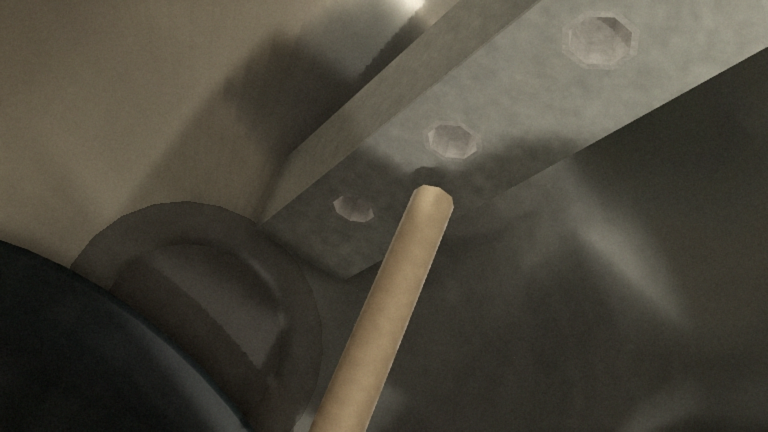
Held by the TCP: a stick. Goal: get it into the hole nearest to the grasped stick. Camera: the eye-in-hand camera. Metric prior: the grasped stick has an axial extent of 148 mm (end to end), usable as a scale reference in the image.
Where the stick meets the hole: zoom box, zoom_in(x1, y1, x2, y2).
zoom_in(300, 80, 560, 340)
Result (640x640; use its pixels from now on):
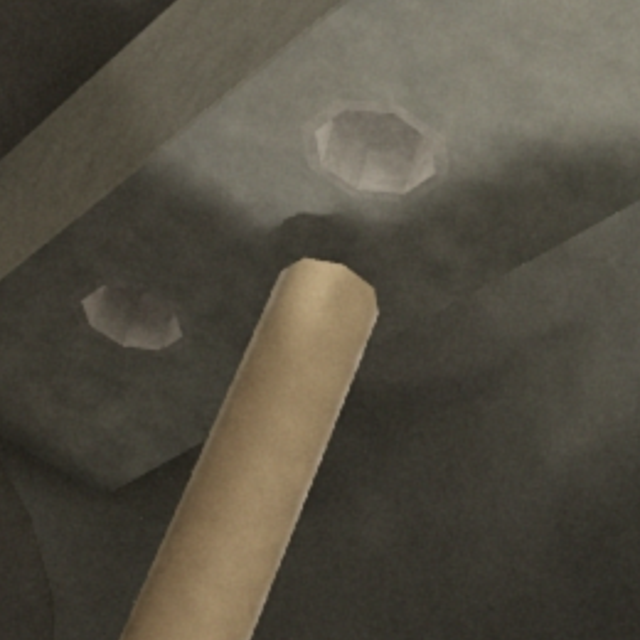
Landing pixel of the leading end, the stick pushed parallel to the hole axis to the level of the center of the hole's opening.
[362, 178]
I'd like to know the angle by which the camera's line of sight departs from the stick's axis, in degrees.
55.2
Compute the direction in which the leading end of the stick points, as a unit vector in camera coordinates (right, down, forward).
[0.35, -0.77, 0.53]
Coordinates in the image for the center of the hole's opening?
[375, 152]
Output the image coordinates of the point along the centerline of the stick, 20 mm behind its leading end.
[264, 448]
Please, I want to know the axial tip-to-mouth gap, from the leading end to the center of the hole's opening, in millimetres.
16
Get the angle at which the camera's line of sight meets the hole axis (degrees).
49.4
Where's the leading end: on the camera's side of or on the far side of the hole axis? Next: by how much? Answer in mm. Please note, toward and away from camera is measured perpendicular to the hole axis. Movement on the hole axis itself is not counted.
5 mm to the far side
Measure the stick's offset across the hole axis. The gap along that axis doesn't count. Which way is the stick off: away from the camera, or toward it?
away
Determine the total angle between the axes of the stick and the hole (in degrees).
5.4
